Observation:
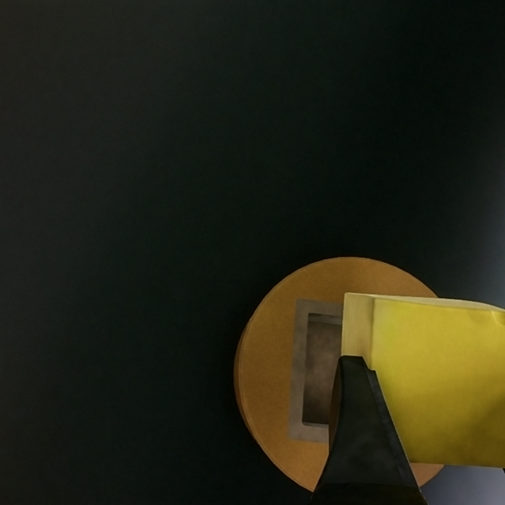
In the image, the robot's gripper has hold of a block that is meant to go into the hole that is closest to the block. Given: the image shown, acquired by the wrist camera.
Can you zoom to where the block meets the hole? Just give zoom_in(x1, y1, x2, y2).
zoom_in(230, 250, 480, 500)
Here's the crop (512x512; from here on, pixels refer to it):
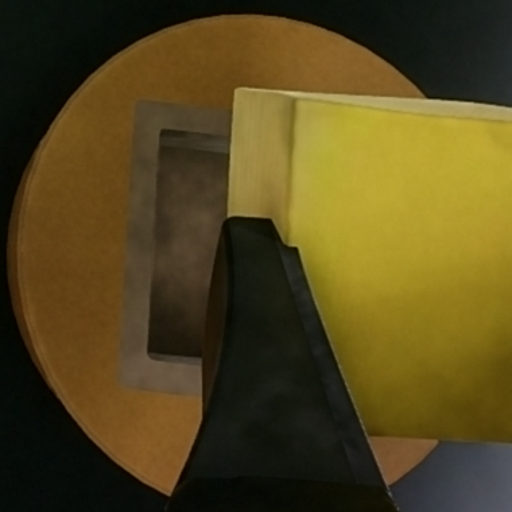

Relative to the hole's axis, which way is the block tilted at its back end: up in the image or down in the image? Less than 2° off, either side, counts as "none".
Down

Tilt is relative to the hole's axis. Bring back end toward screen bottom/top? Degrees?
Toward screen top, 13°

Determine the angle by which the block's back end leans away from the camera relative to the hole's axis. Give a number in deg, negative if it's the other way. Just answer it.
-7

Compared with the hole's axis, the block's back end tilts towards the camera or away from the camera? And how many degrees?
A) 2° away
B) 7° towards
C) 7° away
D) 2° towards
B

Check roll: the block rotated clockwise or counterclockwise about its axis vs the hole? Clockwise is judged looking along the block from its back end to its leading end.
Counterclockwise

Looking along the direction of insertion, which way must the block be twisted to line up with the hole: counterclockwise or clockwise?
clockwise

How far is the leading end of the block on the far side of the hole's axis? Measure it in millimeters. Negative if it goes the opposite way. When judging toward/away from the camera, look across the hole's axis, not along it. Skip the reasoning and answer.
4.2

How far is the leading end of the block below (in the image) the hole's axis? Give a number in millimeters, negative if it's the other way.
-3.5
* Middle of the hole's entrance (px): (262, 251)
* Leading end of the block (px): (349, 218)
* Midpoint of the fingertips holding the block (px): (406, 298)
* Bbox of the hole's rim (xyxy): [146, 128, 370, 379]
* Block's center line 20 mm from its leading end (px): (397, 250)
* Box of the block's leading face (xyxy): [220, 87, 478, 351]
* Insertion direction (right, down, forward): [-0.08, 0.25, 0.96]
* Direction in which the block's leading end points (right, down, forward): [0.01, 0.03, 1.00]
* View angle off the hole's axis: 17°
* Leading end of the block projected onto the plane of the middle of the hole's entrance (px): (283, 227)
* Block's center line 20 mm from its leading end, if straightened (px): (412, 210)
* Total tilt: 14°
